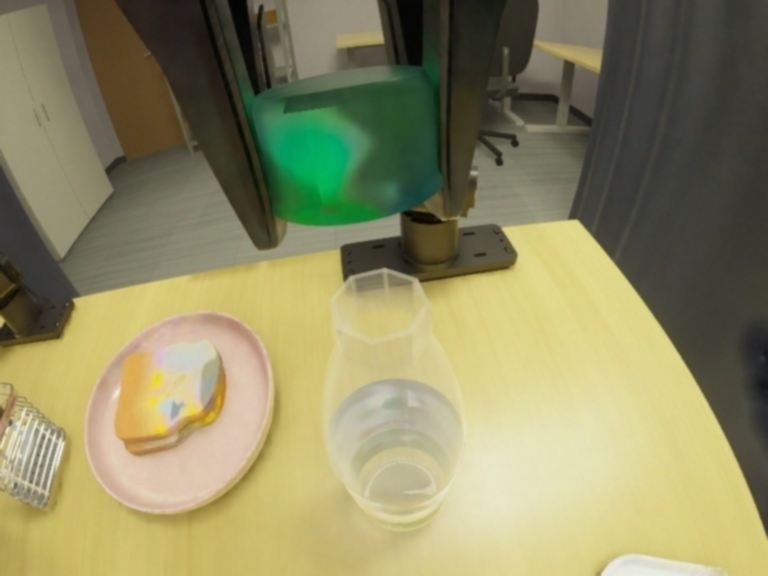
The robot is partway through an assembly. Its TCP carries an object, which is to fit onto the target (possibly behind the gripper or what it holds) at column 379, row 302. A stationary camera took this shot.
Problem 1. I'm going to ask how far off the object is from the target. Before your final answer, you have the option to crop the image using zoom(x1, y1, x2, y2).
zoom(130, 20, 520, 410)
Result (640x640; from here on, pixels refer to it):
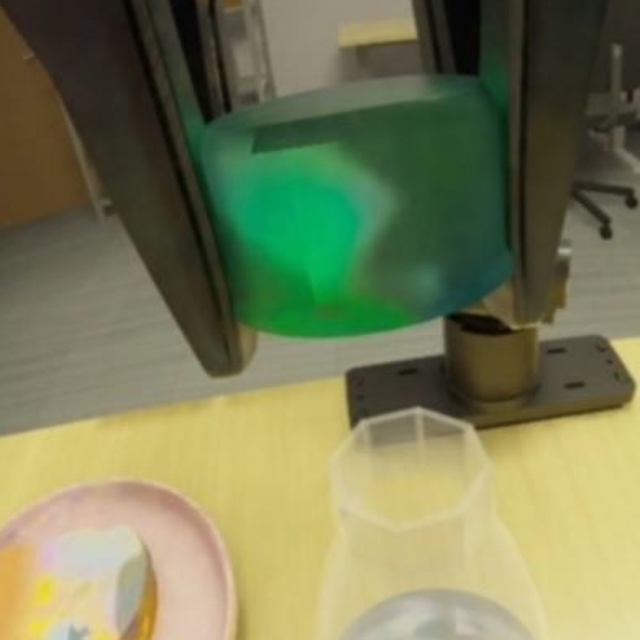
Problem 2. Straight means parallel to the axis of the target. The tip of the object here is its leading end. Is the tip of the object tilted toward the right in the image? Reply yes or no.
yes
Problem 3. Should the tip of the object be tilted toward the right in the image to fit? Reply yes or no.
no
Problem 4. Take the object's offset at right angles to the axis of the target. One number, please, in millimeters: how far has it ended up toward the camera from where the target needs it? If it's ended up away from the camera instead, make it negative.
+1.8 mm
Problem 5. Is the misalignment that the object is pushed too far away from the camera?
No
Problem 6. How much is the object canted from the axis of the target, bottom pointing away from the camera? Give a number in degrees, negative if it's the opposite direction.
-6
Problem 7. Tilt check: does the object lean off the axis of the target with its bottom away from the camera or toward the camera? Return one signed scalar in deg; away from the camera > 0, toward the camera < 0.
-6
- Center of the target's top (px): [408, 463]
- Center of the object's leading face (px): [370, 263]
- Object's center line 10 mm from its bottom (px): [355, 175]
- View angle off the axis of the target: 42°
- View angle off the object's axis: 68°
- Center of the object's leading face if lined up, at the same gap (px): [384, 253]
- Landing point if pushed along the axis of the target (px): [398, 474]
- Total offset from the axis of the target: 2.4 mm
